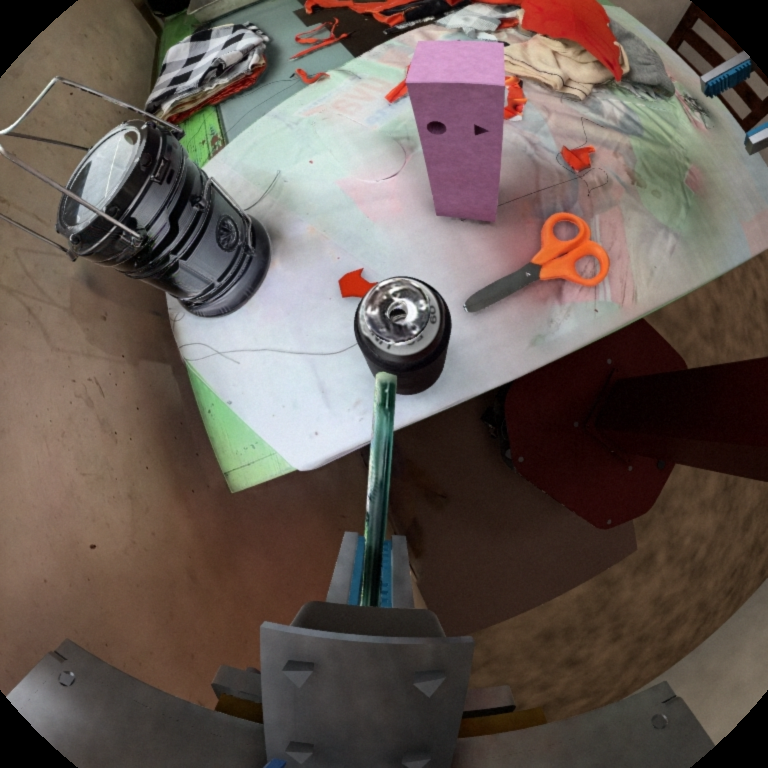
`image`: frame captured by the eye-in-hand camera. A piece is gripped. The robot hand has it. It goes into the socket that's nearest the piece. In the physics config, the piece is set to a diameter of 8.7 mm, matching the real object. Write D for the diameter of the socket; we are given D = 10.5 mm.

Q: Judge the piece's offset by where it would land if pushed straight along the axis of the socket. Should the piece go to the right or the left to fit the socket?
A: It should go to the right.
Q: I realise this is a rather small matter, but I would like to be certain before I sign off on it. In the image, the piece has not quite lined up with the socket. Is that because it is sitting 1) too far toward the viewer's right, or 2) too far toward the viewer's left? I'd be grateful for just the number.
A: 2
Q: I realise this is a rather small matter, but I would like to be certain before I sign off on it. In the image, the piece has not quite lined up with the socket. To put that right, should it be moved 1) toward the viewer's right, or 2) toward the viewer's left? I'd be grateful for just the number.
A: 1
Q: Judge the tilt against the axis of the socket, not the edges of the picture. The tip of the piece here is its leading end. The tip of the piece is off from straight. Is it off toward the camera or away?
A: away
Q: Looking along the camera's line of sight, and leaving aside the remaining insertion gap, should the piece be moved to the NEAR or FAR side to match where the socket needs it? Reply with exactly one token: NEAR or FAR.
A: NEAR
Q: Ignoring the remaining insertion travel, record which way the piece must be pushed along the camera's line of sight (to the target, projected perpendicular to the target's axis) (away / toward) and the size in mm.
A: Toward, 2 mm
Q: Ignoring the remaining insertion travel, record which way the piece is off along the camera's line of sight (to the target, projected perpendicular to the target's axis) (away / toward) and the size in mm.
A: Away, 2 mm
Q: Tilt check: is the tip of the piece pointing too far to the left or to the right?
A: left
